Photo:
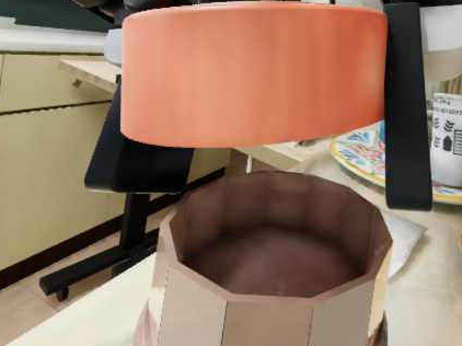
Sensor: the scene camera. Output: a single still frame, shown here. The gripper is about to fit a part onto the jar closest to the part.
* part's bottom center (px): (271, 108)
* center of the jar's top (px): (283, 215)
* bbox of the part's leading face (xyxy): [120, 90, 396, 148]
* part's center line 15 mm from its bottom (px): (269, 41)
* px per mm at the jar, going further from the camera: 2.5
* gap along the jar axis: 23.6 mm
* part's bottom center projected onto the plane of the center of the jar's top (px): (256, 212)
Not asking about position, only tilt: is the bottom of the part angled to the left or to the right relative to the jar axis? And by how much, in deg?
10 degrees right
